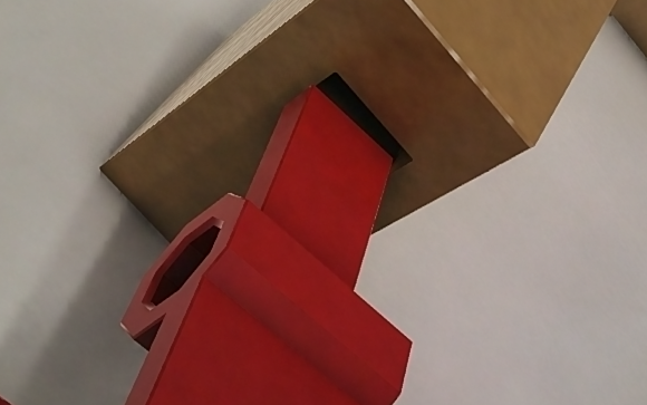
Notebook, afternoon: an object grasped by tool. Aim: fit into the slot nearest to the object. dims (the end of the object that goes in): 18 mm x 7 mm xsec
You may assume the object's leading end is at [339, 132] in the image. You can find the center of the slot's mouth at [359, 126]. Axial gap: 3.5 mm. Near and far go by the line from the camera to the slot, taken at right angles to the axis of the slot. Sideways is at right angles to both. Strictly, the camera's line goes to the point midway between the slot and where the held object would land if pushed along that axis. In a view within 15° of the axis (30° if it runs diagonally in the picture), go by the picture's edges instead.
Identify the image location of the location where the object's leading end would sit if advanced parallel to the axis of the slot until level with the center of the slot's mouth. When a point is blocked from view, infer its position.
[348, 120]
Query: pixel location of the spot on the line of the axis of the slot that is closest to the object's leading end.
[350, 138]
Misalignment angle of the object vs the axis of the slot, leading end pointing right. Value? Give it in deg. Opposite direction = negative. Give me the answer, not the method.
-11
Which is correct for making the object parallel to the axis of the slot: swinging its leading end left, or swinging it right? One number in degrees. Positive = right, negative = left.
+11
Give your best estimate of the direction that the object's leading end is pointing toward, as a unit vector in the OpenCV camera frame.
[0.20, -0.61, 0.77]
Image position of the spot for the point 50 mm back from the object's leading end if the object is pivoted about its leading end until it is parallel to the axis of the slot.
[178, 340]
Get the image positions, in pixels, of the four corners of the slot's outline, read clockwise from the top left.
[304, 93], [335, 71], [413, 160], [381, 179]
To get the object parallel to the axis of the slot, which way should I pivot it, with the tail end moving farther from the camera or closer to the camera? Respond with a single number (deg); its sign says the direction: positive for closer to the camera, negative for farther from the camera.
-7
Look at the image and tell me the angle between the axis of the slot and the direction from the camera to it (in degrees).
42°
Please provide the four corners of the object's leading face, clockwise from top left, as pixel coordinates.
[283, 106], [313, 82], [394, 158], [364, 179]
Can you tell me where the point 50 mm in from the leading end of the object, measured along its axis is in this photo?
[258, 357]
